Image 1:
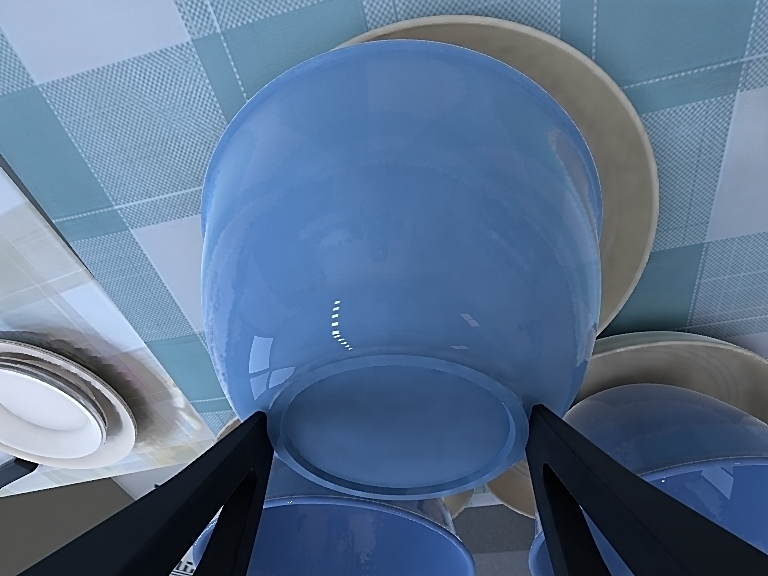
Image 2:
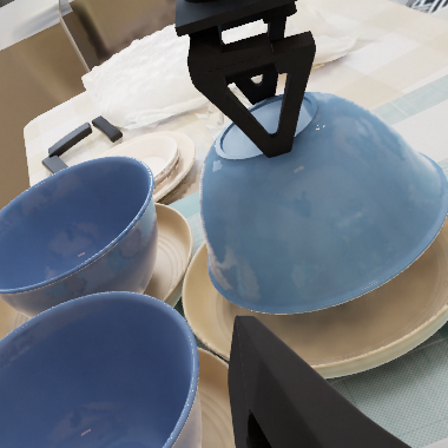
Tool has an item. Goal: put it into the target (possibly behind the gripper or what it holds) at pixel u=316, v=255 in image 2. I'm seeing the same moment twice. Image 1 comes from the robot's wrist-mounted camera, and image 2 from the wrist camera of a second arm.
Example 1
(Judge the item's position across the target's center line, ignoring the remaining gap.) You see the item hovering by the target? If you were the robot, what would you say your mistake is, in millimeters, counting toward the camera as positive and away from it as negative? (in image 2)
-18 mm

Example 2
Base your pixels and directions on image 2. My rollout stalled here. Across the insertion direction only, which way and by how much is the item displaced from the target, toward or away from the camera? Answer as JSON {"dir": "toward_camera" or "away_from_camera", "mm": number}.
{"dir": "away_from_camera", "mm": 18}

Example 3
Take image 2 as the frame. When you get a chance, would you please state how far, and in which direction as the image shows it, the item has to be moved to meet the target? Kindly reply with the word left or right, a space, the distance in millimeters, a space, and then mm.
left 10 mm

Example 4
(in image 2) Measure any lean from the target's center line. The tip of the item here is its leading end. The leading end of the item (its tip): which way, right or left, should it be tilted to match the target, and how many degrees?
Left, 4.8°

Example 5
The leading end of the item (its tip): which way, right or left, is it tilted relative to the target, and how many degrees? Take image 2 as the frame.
Right, 4.8°
